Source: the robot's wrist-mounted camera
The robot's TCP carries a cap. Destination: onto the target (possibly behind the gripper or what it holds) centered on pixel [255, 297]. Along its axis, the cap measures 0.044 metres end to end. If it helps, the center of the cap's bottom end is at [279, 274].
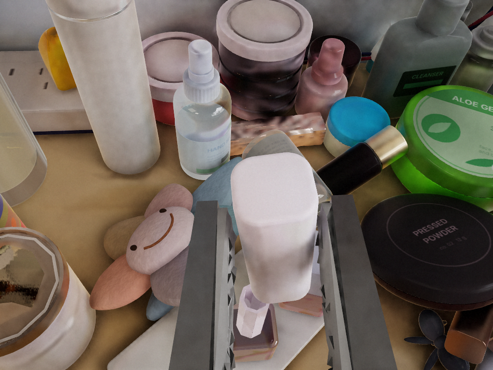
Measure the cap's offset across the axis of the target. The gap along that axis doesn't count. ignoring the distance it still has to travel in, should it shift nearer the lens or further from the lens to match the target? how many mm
further from the lens, 19 mm

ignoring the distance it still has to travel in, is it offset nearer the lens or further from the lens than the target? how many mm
nearer the lens, 19 mm

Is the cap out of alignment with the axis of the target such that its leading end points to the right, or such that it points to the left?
Right

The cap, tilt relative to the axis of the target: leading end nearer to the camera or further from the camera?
Further
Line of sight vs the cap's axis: 22 degrees
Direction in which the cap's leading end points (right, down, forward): [0.09, 0.56, 0.82]
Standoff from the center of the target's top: 73 mm
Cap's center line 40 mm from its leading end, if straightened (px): [303, 193]
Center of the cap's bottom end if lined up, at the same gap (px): [273, 212]
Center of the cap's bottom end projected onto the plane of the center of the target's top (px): [258, 343]
